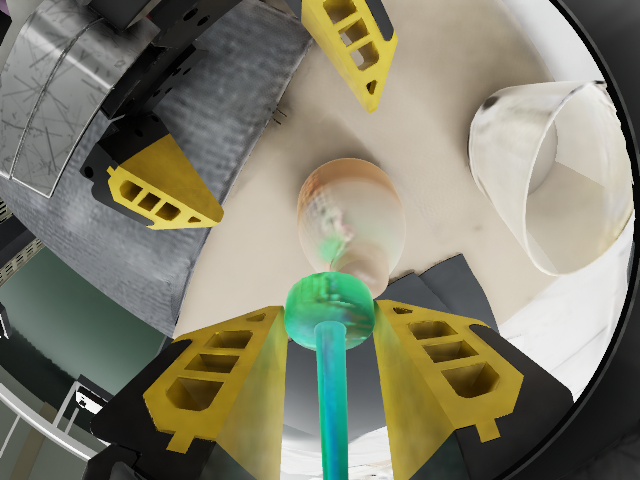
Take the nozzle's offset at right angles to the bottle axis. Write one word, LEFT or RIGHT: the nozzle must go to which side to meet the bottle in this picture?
RIGHT
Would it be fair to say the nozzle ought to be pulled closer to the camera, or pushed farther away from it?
pushed
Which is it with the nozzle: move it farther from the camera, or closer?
Move it farther from the camera, 7.8 mm.
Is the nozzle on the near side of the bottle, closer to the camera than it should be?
Yes
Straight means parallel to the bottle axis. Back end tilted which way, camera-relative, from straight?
Away from the camera.
